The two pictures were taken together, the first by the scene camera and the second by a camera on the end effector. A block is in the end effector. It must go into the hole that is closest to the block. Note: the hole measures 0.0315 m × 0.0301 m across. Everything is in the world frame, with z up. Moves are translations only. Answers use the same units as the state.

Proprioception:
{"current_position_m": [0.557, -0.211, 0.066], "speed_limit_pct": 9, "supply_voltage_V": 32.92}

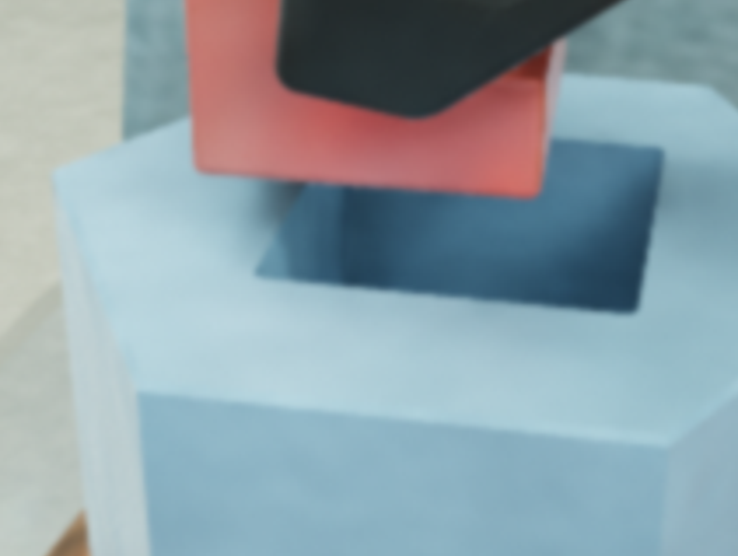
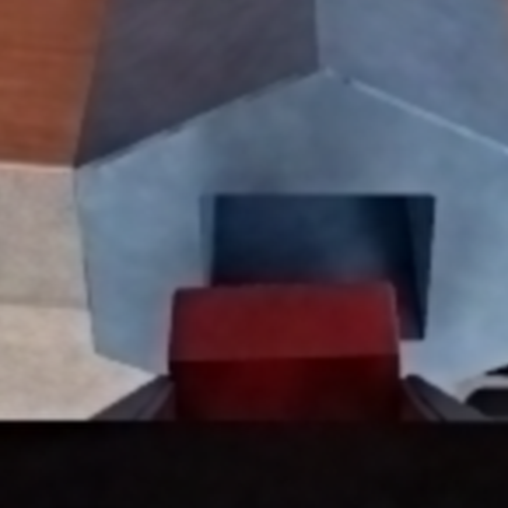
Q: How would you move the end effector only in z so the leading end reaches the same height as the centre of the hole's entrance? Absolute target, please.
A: [0.557, -0.211, 0.060]
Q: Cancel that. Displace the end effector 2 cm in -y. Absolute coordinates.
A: [0.557, -0.231, 0.066]
